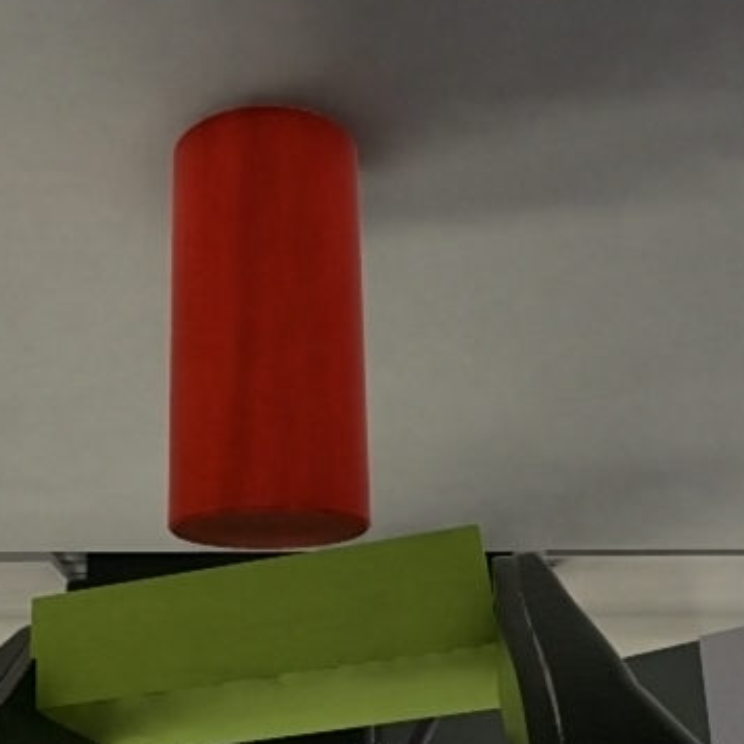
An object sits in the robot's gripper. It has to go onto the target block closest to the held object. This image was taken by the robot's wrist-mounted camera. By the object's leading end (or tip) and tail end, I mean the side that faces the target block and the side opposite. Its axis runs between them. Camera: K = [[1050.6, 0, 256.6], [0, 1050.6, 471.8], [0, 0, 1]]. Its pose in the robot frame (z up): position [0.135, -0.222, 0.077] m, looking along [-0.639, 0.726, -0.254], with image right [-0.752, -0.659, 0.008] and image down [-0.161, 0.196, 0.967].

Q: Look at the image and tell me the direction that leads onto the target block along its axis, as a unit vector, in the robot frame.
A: [0.00, 0.00, -1.00]

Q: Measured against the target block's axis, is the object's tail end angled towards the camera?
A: Yes

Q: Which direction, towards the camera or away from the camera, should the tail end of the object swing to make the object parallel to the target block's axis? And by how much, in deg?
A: Away, 13.2°

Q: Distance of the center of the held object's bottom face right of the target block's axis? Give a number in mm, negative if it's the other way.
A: 0

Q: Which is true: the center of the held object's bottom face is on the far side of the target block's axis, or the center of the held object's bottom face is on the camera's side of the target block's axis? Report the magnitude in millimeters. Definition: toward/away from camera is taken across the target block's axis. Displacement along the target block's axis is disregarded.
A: 0 mm

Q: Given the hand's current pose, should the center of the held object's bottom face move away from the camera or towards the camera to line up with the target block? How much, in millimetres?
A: 0 mm

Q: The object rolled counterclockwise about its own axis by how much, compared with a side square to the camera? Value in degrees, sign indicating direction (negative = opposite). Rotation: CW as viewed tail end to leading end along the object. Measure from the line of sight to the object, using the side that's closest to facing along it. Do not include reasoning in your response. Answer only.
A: 12.2

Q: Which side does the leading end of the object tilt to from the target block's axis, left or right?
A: Left

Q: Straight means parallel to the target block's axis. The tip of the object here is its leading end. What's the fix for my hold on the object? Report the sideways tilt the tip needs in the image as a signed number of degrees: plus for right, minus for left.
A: 3.7°
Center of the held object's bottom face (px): [273, 600]
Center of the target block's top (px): [269, 531]
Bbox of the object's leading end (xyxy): [30, 521, 493, 661]
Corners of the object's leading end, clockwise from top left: [30, 596], [479, 521], [493, 603], [114, 661]
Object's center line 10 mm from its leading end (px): [280, 682]
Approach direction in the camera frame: [-0.01, -0.97, 0.25]
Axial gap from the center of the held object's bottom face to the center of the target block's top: 8 mm
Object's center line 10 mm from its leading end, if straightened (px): [274, 686]
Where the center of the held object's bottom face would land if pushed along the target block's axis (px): [272, 531]
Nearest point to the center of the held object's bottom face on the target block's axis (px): [270, 600]
